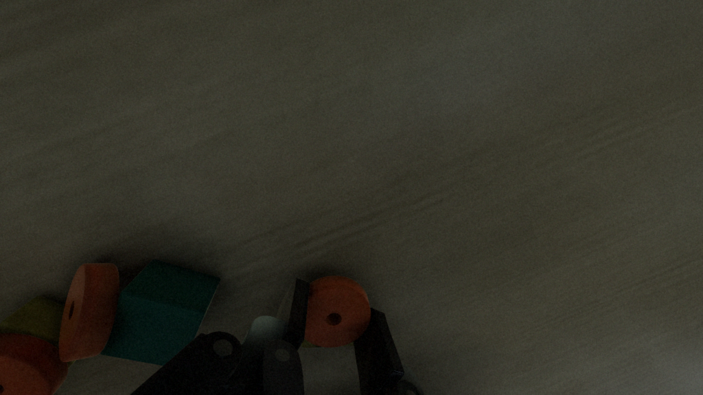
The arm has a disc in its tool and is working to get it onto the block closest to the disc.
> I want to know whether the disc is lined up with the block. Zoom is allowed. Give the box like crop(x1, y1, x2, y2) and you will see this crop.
crop(240, 215, 420, 395)
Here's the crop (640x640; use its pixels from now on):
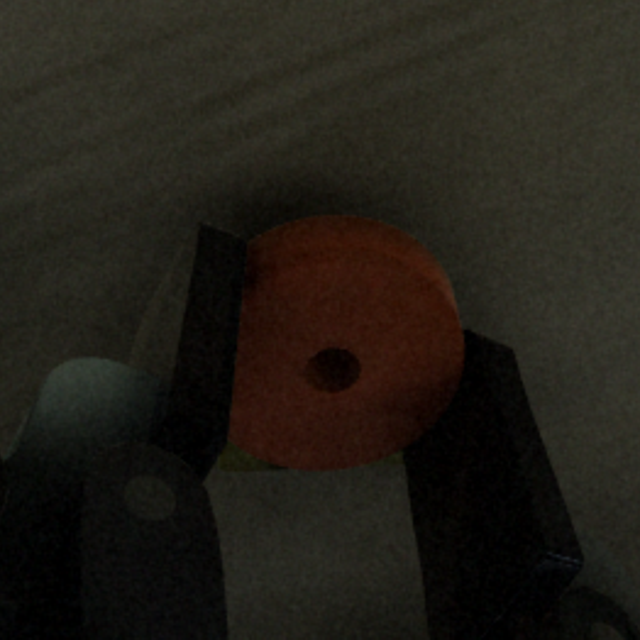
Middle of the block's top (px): [330, 395]
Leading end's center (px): [329, 318]
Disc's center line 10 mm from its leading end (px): [332, 370]
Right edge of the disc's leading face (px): [454, 299]
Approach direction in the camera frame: [-0.18, -0.32, 0.93]
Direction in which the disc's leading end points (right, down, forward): [-0.10, -0.33, 0.94]
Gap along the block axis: 1.4 mm
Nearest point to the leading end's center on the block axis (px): [331, 402]
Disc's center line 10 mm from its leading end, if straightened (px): [337, 369]
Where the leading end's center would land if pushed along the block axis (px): [328, 311]
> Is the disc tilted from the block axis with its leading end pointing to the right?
Yes
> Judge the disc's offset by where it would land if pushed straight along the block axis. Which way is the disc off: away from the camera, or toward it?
toward
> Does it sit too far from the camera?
No.
